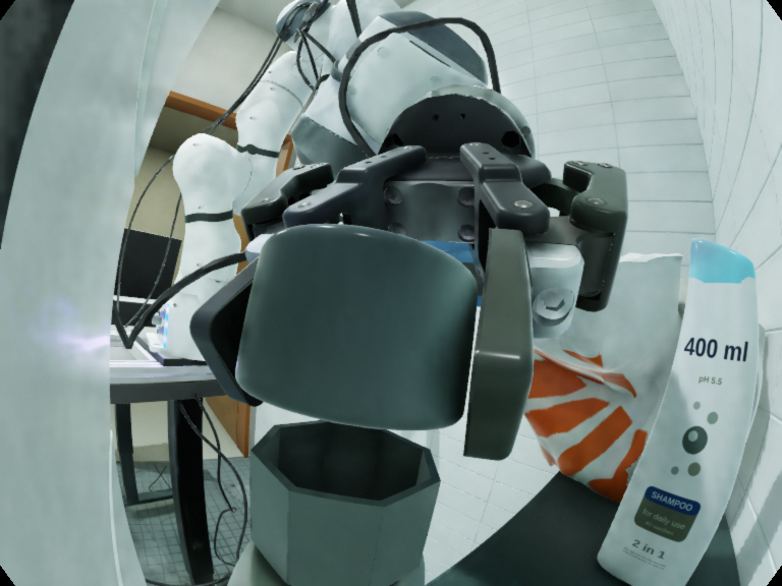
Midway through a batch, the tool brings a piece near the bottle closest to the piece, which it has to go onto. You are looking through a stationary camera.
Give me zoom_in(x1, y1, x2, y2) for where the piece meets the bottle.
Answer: zoom_in(220, 220, 580, 580)
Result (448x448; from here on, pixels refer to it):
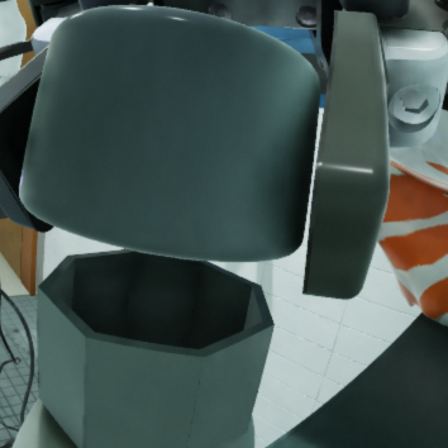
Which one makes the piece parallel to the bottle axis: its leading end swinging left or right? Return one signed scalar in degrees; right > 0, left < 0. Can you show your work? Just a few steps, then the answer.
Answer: Leading end at (160, 233)
20 mm back along its center line: (185, 83)
If it were straight, that would be at (182, 79)
The difference has a component of 3.6 px right
At about 7.77 px/mm, that's 3.6 / 7.77 = 0.5 mm
Its back end leans asin(0.5 / 20) = 1° that way, so its leading end points left
So: 1
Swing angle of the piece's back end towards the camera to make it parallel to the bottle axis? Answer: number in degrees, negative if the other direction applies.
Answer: 10
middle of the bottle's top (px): (160, 290)
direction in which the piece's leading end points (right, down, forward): [-0.16, 0.96, -0.22]
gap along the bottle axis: 8.0 mm
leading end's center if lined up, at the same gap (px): (167, 235)
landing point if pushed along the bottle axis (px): (153, 288)
